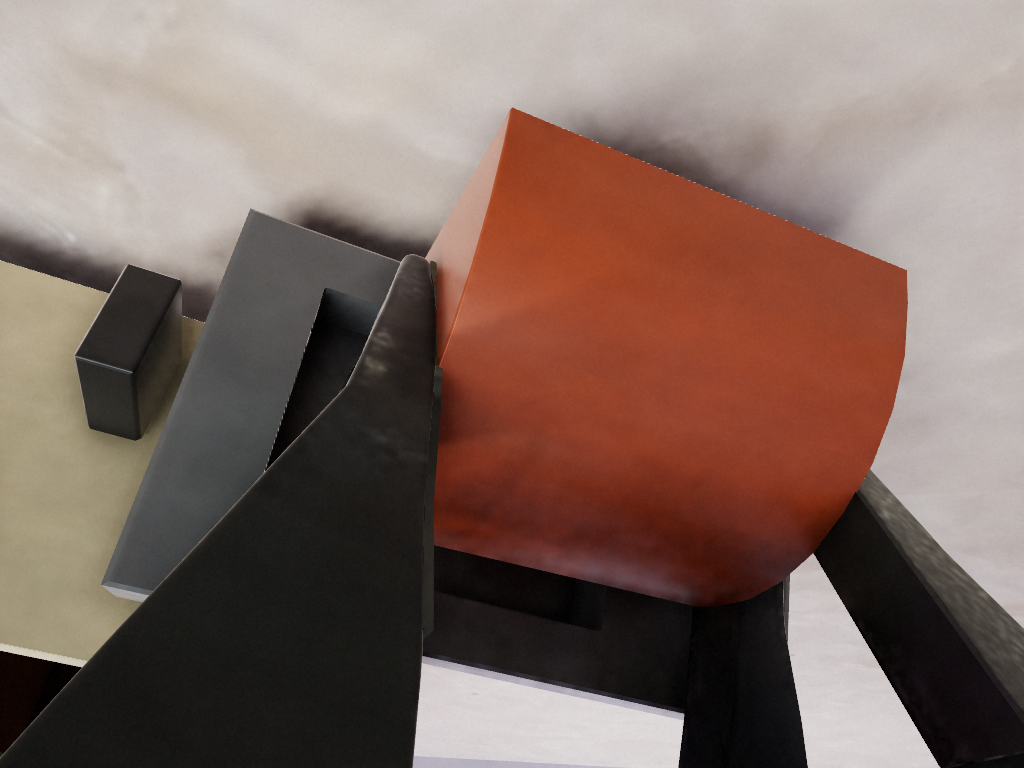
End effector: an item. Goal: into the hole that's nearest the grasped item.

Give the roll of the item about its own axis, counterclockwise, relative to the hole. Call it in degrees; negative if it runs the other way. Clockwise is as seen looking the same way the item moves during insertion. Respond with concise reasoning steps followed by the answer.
Across its leading end, its midline runs from [540, 570] to [577, 322]
Matched to the hole, that would run from [536, 569] to [580, 323]
So it's rolled about 2° counterclockwise
Answer: 2

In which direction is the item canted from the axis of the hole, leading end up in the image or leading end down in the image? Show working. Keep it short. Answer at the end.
Leading end at [559, 438]
30 mm back along its center line: [665, 377]
If it were straight, that would be at [662, 370]
The difference has a component of 6.6 px down in the image
At about 7.97 px/mm, that's 6.6 / 7.97 = 0.8 mm
Its tail end leans asin(0.8 / 30) = 2° that way, so its leading end points up in the image
Answer: Up

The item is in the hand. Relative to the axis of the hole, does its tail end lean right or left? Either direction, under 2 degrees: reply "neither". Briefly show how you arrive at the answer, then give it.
Leading end at [559, 438]
30 mm back along its center line: [665, 377]
If it were straight, that would be at [662, 370]
The difference has a component of 2.3 px right
At about 7.52 px/mm, that's 2.3 / 7.52 = 0.3 mm
Its tail end leans asin(0.3 / 30) = 1° that way, so its leading end points left
Answer: neither

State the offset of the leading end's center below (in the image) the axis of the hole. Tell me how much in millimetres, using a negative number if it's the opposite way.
-1.7

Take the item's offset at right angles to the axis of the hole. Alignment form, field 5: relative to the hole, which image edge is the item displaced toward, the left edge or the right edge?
Right edge

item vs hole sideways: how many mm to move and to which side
12.5 mm, left
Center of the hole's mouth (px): [461, 457]
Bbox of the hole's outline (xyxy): [240, 287, 632, 632]
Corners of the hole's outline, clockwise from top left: [325, 287], [632, 390], [601, 632], [240, 543]
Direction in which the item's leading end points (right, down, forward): [-0.36, 0.30, 0.89]
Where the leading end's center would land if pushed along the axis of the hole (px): [535, 454]
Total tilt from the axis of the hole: 2 degrees
